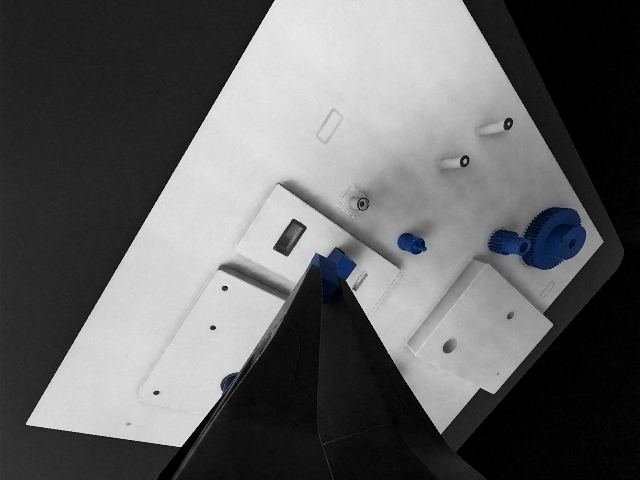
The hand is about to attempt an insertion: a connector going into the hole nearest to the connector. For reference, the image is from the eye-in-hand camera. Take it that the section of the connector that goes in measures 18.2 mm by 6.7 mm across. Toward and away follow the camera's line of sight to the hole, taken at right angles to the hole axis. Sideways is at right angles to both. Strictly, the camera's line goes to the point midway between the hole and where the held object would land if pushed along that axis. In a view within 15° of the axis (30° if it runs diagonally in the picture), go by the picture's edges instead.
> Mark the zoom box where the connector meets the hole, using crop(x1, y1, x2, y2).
crop(250, 200, 370, 320)
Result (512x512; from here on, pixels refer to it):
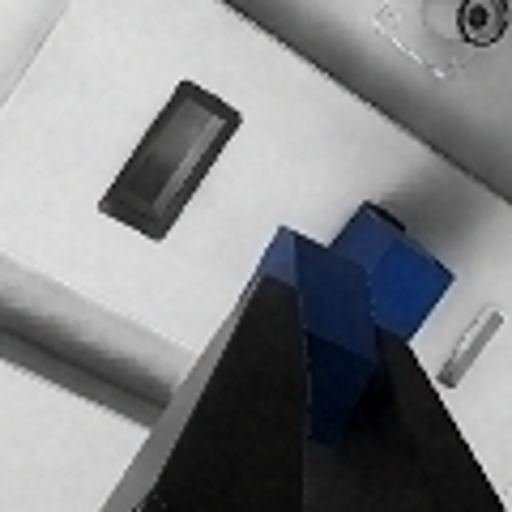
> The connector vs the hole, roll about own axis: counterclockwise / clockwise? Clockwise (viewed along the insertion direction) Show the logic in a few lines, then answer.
Across its leading end, its midline runs from (234, 360) to (304, 234)
Matched to the hole, that would run from (228, 357) to (309, 237)
So it's rolled about 5° counterclockwise
Answer: Counterclockwise
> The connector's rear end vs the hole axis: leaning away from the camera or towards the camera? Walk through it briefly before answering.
If it were straight, the connector would be seen about 27° from end-on
It's seen about 22° from end-on
Its rear end leans 27 - 22 = 5° towards the camera, so its leading end points away from the camera
Answer: Towards
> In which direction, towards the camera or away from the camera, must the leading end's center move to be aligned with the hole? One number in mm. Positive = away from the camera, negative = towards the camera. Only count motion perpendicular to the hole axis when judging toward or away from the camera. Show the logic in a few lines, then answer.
Leading end at (269, 297), hole at (171, 161)
Gap along the axis ≈ 30.5 mm
Pushed straight in, it lands at (230, 220)
Its miss has a component of 77.6 px away from the camera
Scale that way ≈ 6.06 px/mm
Offset = 77.6 / 6.06 = 12.8 mm
Answer: -12.8
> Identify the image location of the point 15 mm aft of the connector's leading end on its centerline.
(293, 344)
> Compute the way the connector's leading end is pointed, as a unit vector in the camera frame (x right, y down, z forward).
[-0.21, -0.19, 0.96]
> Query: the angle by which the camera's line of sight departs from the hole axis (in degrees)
15
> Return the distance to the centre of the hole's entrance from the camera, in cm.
12.9 cm
